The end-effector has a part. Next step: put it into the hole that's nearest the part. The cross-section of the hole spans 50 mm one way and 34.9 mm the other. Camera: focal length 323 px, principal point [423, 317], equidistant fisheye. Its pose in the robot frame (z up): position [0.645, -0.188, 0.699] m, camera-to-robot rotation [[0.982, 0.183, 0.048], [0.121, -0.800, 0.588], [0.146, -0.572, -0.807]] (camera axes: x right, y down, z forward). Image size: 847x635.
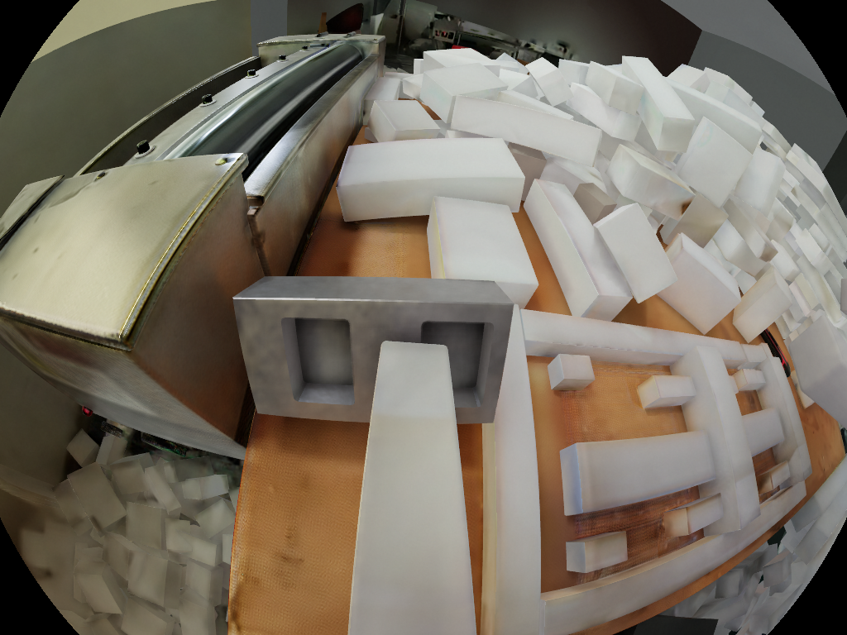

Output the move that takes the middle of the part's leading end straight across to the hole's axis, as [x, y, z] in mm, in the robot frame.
[20.8, 4.0, 4.0]

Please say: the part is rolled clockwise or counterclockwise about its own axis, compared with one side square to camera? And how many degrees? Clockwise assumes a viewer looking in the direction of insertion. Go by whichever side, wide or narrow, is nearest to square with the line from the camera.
clockwise, 3°

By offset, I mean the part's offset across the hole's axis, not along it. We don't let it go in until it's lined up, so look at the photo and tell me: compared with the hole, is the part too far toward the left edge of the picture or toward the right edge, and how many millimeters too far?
Toward the left edge, 21.6 mm

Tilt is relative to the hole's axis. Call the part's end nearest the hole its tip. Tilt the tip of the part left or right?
Left

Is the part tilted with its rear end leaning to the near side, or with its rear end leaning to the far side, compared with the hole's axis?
far side

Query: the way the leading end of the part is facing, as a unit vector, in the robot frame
[-0.07, 0.92, -0.38]

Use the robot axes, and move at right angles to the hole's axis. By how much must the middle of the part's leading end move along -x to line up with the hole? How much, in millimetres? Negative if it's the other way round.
-20.8
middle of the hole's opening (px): [454, 367]
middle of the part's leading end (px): [411, 377]
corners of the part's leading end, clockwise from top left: [382, 339], [447, 343], [435, 409], [381, 406]
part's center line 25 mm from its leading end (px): [410, 417]
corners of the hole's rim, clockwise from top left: [421, 320], [494, 322], [481, 407], [418, 407]
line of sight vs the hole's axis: 32°
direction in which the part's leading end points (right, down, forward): [-0.01, -0.53, 0.85]
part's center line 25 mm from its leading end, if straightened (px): [411, 409]
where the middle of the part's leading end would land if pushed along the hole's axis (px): [411, 371]
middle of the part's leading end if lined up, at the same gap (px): [455, 374]
